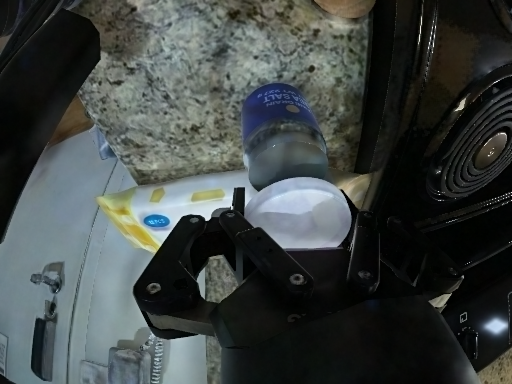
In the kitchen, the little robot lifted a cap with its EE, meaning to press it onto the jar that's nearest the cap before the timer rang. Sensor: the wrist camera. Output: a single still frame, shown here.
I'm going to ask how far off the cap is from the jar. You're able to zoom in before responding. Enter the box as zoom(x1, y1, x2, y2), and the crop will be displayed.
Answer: zoom(210, 80, 410, 280)
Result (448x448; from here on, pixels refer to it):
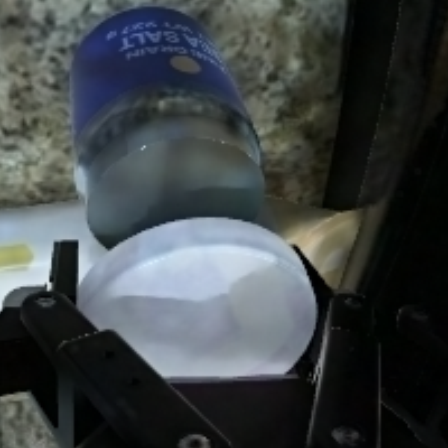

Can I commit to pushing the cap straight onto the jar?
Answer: Not yet. Tilt the cap's rear end 12 deg further from the camera, pivoting on its leading end. Move the cap 2.8 mm to the right. Then slide it straight on.
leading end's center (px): x=191, y=314
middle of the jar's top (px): x=177, y=208
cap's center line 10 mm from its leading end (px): x=196, y=341
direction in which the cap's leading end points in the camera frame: [-0.02, -0.63, 0.77]
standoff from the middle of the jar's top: 39.4 mm
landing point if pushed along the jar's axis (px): x=169, y=210
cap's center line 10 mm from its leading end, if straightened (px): x=198, y=346
